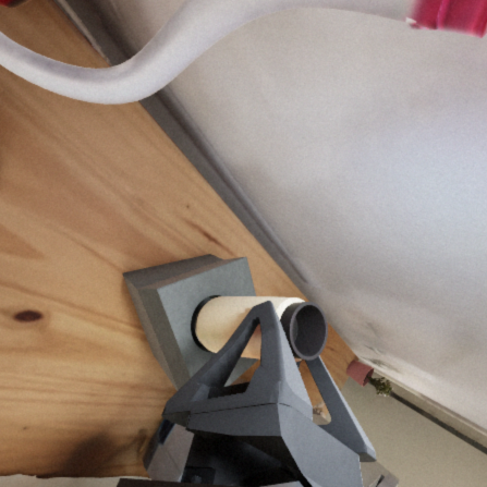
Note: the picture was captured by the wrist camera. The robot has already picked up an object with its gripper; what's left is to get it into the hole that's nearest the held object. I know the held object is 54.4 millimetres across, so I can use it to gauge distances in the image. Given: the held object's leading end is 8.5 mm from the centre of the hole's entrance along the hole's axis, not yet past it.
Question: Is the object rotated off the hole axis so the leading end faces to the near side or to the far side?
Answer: far side
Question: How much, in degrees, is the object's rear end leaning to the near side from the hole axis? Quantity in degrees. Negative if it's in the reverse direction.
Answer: 11
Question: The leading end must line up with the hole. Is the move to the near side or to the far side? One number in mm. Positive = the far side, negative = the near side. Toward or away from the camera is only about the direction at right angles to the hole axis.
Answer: 1
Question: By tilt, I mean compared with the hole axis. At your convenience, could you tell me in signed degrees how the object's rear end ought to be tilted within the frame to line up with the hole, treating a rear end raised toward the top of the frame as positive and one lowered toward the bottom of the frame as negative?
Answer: -2°
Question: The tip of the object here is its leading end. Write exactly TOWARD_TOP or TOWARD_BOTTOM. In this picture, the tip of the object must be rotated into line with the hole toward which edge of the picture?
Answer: TOWARD_TOP
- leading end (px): [220, 324]
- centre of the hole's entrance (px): [215, 323]
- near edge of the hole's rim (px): [191, 319]
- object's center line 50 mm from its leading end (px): [249, 326]
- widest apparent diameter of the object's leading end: 53 px
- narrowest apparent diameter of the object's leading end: 47 px
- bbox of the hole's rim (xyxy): [190, 295, 236, 352]
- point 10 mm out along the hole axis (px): [222, 324]
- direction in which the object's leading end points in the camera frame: [-0.62, 0.05, 0.78]
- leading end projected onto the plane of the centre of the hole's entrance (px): [214, 323]
